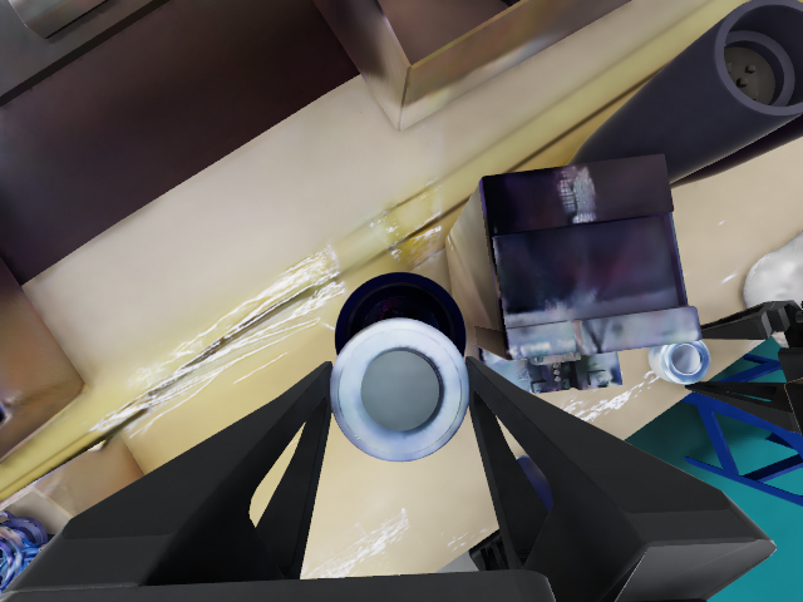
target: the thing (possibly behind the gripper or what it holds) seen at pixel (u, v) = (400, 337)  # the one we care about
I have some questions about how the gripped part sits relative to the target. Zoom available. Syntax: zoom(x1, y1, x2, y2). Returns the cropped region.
zoom(210, 220, 540, 550)
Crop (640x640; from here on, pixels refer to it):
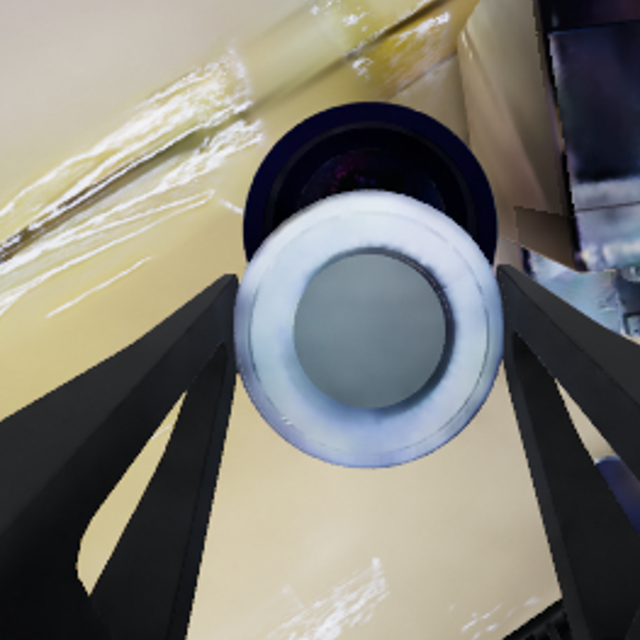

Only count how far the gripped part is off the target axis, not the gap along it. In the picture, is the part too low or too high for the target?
It's too low in the picture.

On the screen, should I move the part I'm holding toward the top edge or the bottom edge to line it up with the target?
top

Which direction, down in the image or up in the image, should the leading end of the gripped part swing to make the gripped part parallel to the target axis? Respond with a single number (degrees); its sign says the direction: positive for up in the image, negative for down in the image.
0
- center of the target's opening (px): (370, 228)
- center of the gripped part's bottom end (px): (368, 312)
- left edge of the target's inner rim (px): (262, 228)
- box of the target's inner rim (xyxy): [263, 122, 476, 336]
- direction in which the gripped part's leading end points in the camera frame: [-0.02, 0.04, 1.00]

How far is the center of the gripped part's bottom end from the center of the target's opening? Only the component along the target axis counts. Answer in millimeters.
Unclear when looking along the axis: probably 13 to 28 mm. A side view would help.
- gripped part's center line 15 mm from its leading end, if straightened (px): (368, 331)
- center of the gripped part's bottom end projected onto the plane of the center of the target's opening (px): (369, 292)
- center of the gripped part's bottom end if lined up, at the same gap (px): (369, 237)
